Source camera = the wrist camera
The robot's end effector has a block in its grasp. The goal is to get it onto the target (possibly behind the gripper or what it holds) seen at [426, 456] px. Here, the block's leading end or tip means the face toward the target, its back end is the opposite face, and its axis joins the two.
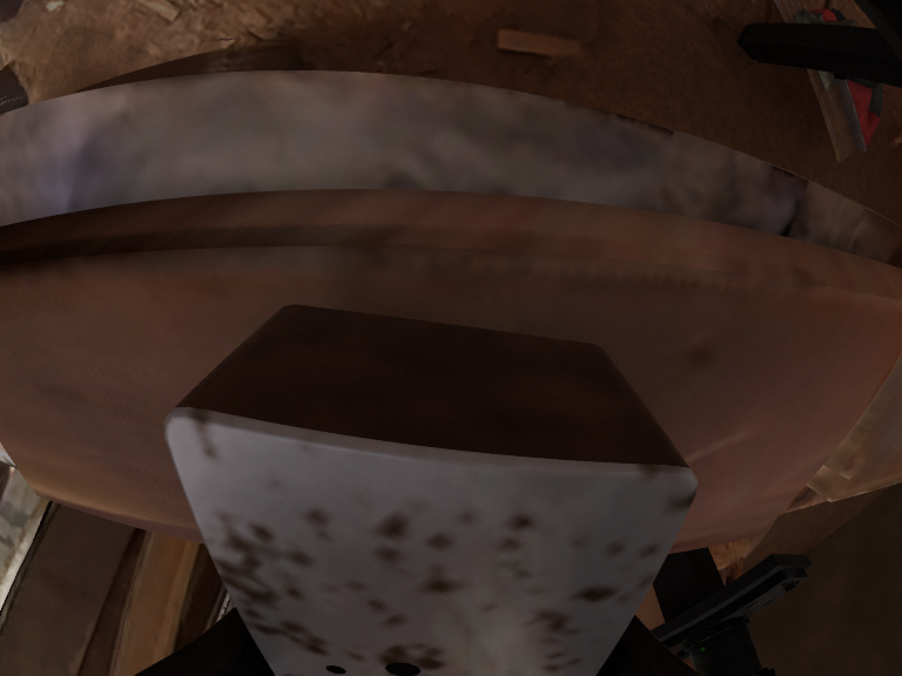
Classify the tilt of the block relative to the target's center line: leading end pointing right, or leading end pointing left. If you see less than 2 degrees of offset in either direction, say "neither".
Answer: right
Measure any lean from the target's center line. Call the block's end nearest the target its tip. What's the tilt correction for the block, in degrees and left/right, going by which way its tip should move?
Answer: 4° left
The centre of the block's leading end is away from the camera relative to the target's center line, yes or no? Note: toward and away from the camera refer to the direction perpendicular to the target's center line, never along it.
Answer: yes
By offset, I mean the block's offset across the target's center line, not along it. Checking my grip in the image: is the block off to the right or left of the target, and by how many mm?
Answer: Right, 2 mm
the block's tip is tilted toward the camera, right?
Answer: no
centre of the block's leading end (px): x=437, y=564
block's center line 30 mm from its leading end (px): x=432, y=673
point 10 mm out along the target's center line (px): x=426, y=486
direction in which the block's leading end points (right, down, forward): [0.01, -0.37, 0.93]
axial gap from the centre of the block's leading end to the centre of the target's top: 26 mm
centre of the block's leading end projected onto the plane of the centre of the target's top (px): x=434, y=481
